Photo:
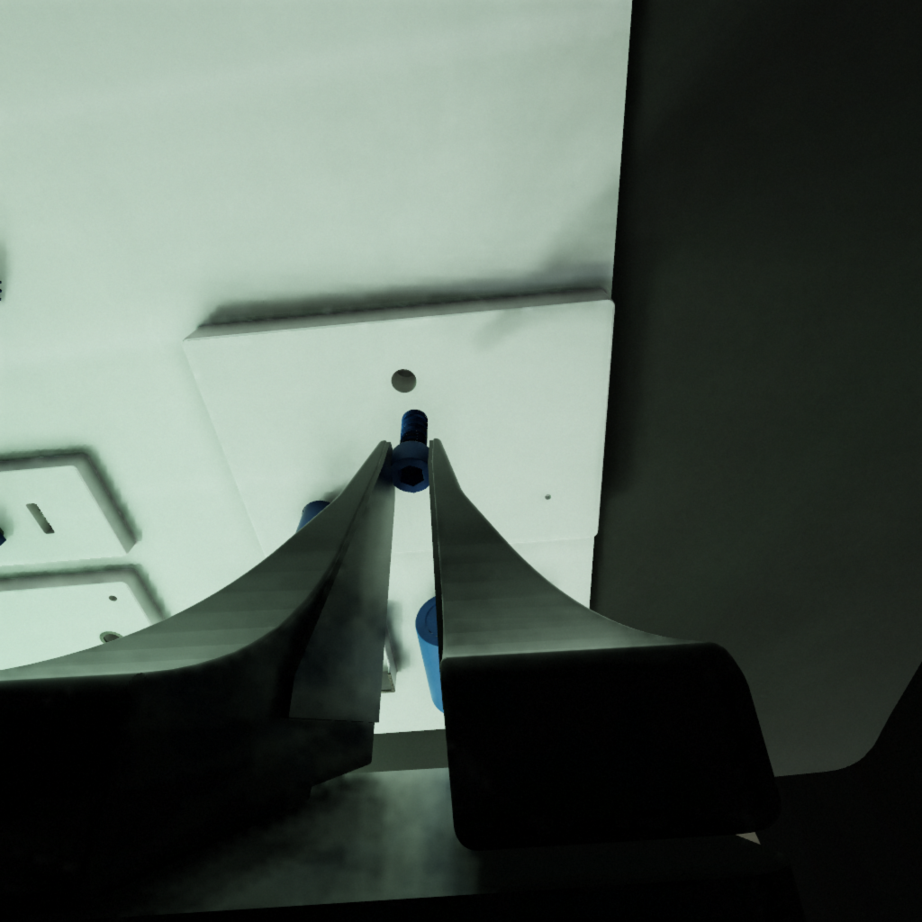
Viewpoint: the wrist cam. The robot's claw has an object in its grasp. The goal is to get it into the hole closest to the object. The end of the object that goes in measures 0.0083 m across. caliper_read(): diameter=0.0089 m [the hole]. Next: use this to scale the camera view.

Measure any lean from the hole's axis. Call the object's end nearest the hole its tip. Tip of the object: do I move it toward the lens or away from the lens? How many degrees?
Away from the lens, 5°
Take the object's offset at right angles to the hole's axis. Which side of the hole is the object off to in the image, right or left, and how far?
Right, 5 mm
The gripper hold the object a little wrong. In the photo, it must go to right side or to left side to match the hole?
Left side
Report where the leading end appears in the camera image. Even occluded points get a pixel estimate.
[414, 419]
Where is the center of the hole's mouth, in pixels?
[403, 381]
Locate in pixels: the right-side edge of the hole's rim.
[416, 383]
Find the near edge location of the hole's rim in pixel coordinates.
[405, 369]
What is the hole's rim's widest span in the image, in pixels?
25 px
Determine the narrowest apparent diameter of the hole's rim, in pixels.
23 px
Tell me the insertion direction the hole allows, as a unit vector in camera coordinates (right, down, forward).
[-0.02, -0.54, 0.84]
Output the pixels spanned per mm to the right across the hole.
2.8
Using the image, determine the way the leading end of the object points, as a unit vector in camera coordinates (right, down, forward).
[-0.03, -0.61, 0.79]
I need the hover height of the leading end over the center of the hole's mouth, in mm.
28 mm
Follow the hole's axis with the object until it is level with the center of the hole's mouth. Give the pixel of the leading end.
[418, 383]
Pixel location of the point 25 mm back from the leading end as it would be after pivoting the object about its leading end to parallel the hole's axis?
[410, 461]
